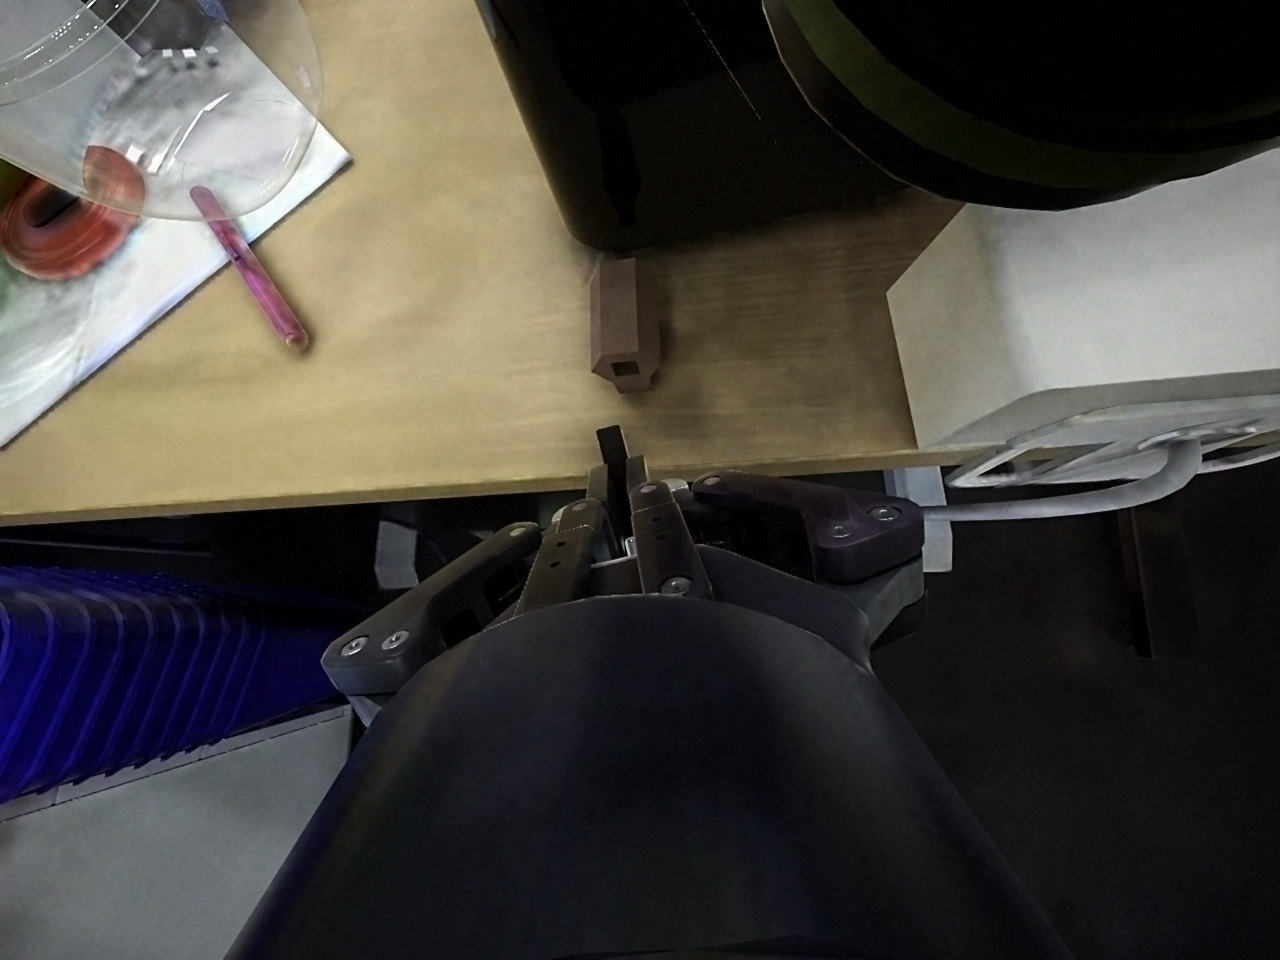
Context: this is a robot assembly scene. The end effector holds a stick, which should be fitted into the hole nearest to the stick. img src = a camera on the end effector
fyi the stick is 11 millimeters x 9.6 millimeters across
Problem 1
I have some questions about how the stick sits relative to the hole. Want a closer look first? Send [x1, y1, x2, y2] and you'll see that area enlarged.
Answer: [470, 320, 720, 570]
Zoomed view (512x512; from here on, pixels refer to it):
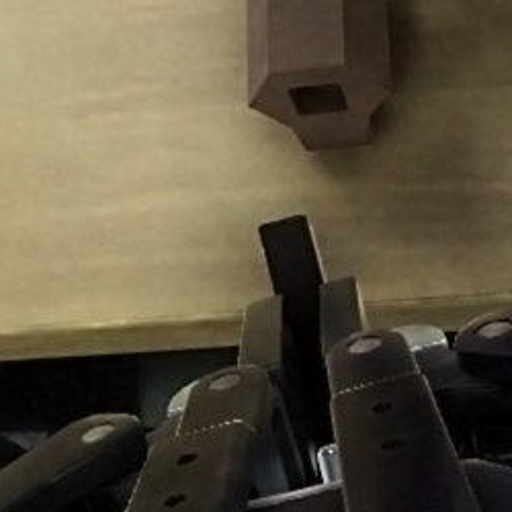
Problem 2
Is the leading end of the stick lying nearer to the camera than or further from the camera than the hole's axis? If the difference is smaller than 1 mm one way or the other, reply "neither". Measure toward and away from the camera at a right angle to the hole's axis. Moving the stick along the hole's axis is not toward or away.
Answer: nearer
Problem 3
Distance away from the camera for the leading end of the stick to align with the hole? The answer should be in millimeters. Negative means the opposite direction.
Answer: 6.0
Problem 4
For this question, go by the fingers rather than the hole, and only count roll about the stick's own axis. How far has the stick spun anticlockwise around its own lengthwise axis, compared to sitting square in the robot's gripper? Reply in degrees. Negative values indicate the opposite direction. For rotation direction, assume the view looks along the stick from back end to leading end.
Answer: 0
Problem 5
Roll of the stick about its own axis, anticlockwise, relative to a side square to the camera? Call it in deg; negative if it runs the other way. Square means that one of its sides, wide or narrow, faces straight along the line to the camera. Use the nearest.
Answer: 5
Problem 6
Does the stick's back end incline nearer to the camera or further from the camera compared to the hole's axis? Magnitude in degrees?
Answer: 4 degrees further
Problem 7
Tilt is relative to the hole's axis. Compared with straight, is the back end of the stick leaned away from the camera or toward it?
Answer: Away from the camera
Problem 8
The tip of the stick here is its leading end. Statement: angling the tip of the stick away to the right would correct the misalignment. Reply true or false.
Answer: true
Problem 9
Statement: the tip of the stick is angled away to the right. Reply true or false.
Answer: false
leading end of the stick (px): (284, 224)
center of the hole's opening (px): (318, 99)
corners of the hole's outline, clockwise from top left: (286, 88), (339, 82), (349, 110), (298, 116)
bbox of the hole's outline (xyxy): [286, 82, 349, 116]
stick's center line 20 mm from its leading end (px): (310, 323)
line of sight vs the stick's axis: 74 degrees
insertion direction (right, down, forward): [-0.03, -0.97, 0.25]
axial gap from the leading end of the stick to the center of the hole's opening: 29.6 mm
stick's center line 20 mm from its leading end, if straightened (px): (286, 325)
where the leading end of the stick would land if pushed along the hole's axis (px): (281, 86)
